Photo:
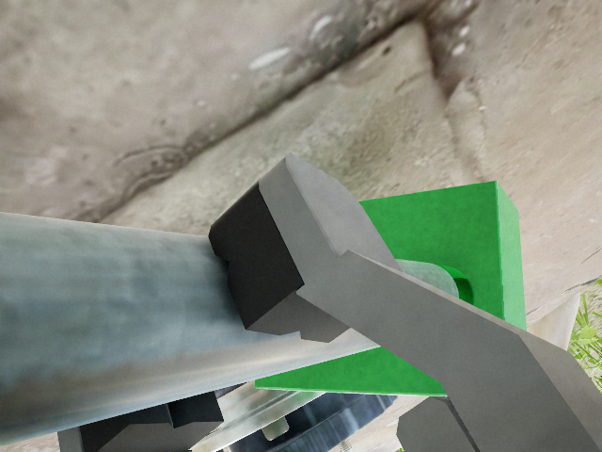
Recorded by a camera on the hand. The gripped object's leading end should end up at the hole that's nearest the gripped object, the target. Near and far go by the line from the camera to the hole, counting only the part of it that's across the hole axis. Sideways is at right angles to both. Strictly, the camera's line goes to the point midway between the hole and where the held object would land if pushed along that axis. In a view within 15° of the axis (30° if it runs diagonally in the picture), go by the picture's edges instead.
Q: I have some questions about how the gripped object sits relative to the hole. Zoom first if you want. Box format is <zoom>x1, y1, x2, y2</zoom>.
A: <zoom>320, 220, 490, 390</zoom>
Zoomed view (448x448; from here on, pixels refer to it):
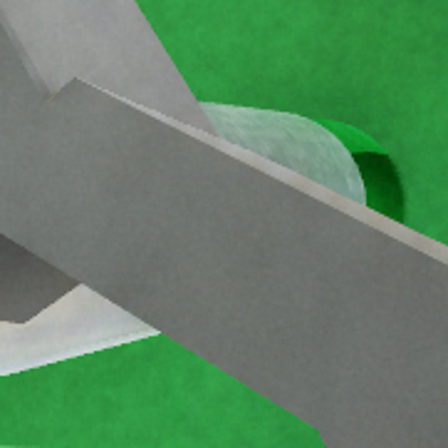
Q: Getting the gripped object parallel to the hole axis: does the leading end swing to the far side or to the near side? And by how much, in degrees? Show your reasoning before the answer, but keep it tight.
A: Leading end at [275, 203]
10 mm back along its center line: [249, 205]
If it were straight, that would be at [244, 188]
The difference has a component of 11.0 px to the near side
At about 8.41 px/mm, that's 11.0 / 8.41 = 1.3 mm
Its back end leans asin(1.3 / 10) = 7° that way, so its leading end points to the far side
=> Near side, 7°
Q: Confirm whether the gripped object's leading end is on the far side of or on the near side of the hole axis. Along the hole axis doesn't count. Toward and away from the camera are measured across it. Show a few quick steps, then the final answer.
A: Leading end at [275, 203], hole at [312, 207]
Gap along the axis ≈ 14.3 mm
Pushed straight in, it lands at [314, 222]
Its miss has a component of 8.1 px to the near side
Scale that way ≈ 7.71 px/mm
Offset = 8.1 / 7.71 = 1.1 mm
=> Near side
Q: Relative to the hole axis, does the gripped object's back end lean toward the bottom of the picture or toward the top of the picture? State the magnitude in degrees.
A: Down, 8°
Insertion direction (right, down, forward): [0.52, 0.27, 0.81]
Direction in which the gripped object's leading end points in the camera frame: [0.48, 0.09, 0.87]
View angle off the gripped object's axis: 17°
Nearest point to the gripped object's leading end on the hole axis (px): [273, 187]
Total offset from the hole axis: 1.9 mm
